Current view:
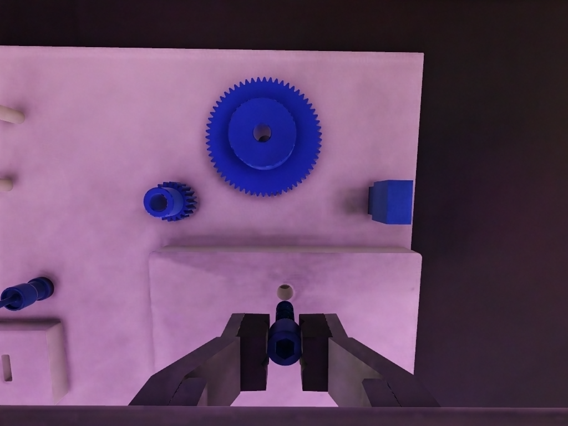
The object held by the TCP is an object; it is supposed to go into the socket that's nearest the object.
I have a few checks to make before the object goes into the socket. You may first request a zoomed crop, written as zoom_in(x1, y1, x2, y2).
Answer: zoom_in(250, 260, 350, 360)
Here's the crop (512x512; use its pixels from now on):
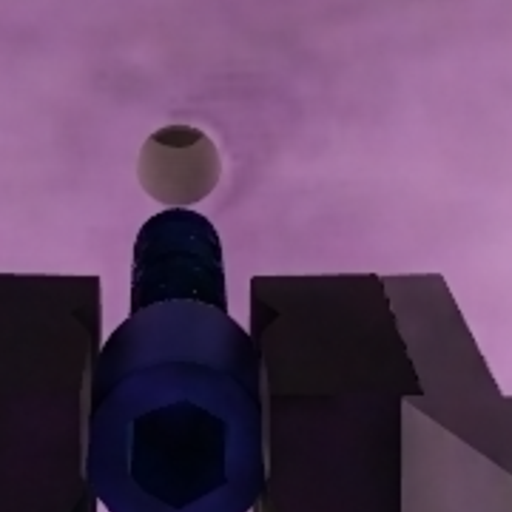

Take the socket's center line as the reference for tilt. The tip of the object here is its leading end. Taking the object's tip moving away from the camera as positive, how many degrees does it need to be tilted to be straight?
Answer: -3°

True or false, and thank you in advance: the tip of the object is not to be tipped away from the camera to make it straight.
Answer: True

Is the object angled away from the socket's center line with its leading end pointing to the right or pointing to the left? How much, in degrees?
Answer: 1° right

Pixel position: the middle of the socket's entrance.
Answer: (178, 165)

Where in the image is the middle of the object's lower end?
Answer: (177, 248)

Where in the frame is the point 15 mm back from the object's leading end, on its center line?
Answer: (176, 344)

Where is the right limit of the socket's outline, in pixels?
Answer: (220, 164)

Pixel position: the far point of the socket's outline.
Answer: (179, 205)

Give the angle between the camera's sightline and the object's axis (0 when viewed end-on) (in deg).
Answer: 27

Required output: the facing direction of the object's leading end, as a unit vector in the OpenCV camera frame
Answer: [0.01, -0.04, 1.00]

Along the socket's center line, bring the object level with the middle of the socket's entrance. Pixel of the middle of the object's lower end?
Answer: (175, 164)
